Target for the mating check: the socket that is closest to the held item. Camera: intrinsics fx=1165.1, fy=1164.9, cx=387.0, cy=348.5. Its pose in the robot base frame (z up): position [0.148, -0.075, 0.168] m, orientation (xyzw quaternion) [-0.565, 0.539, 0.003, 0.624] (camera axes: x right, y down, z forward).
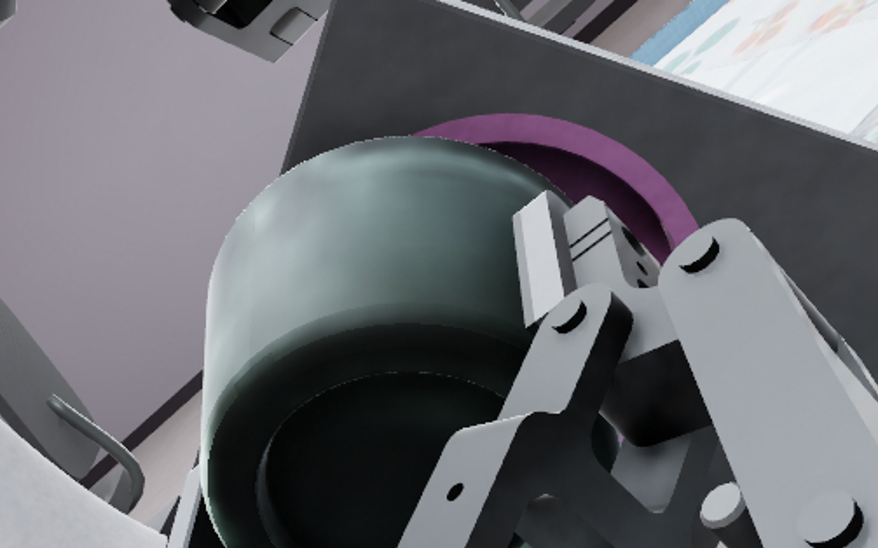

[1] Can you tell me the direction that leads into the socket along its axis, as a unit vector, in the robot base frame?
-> [0.85, 0.52, 0.00]
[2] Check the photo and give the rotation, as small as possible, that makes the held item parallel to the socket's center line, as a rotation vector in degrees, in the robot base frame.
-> [-6, 9, 8]
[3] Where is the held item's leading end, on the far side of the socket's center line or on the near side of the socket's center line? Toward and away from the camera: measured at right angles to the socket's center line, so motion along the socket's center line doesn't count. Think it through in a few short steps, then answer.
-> Leading end at (411, 326), socket at (502, 328)
Gap along the axis ≈ 26.5 mm
Pushed straight in, it lands at (414, 286)
Its miss has a component of 46.3 px to the near side
Scale that way ≈ 4.49 px/mm
Offset = 46.3 / 4.49 = 10.3 mm
Answer: Near side
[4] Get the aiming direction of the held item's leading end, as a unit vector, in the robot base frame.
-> [0.91, 0.38, 0.18]
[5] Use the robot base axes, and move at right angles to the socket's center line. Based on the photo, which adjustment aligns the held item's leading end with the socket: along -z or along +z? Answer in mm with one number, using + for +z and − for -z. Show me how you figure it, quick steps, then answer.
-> Move right ≈ 18.2 mm, along [0.41, -0.67, -0.62]
Move to the far side ≈ 10.3 mm, along [-0.32, 0.53, -0.78]
z: 18.2 × -0.62 + 10.3 × -0.78 = -19.3 mm
Answer: -19.3
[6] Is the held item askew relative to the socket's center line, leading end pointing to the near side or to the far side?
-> Near side
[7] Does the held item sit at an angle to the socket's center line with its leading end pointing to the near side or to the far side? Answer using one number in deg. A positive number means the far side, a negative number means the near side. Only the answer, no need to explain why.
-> -14
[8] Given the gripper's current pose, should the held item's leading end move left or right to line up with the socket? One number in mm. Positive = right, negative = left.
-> 18.2
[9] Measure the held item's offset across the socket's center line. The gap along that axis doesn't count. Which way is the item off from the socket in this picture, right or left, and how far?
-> Left, 18.2 mm
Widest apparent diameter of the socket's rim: 375 px
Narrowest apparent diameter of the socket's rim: 351 px
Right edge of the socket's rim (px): (691, 318)
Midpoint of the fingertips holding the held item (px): (396, 370)
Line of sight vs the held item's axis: 32°
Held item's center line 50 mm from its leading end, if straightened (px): (404, 433)
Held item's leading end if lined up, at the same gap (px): (509, 372)
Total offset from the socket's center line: 20.9 mm
